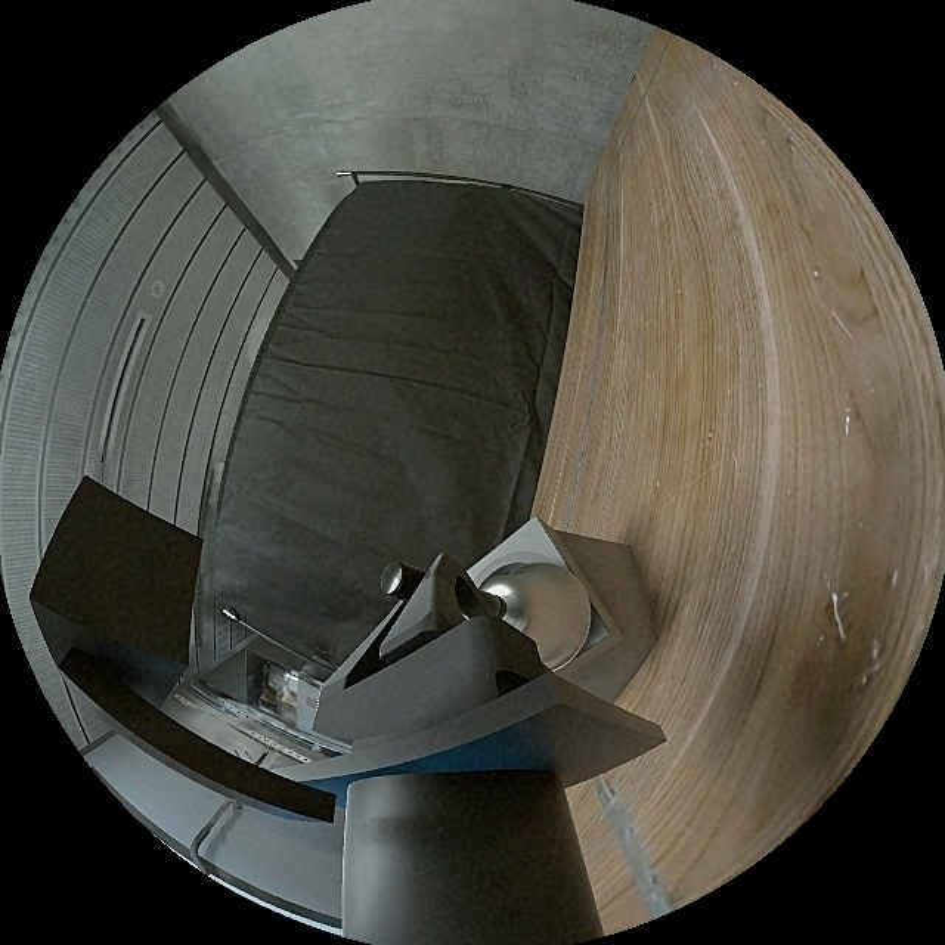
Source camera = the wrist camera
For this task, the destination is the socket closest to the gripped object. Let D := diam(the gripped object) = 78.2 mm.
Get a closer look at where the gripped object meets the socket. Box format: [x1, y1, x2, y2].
[310, 420, 750, 860]
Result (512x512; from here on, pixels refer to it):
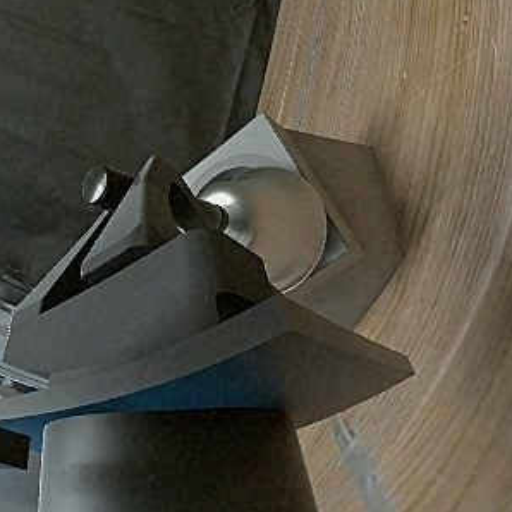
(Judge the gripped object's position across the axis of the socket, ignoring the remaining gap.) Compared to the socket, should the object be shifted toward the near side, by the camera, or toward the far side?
Toward the far side, 24 mm.
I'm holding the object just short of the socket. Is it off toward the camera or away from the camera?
It's off toward the camera.
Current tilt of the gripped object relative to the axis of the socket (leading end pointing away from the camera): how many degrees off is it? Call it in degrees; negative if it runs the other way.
5
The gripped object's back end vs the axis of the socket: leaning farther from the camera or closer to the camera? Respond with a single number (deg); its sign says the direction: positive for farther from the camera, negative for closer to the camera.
-5
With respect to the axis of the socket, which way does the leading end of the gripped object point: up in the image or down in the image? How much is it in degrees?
up, 2°
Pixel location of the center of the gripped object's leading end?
[261, 231]
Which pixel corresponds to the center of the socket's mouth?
[233, 225]
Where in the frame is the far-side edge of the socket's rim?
[188, 210]
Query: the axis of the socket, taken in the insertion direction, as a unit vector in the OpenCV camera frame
[0.62, 0.49, 0.61]
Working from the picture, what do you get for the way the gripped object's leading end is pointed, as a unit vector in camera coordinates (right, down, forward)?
[0.57, 0.45, 0.69]
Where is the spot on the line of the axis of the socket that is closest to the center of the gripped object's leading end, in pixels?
[227, 223]
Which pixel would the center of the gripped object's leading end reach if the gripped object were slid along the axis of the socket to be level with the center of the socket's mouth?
[266, 233]
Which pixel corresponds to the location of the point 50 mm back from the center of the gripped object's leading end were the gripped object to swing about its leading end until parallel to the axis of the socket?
[210, 214]
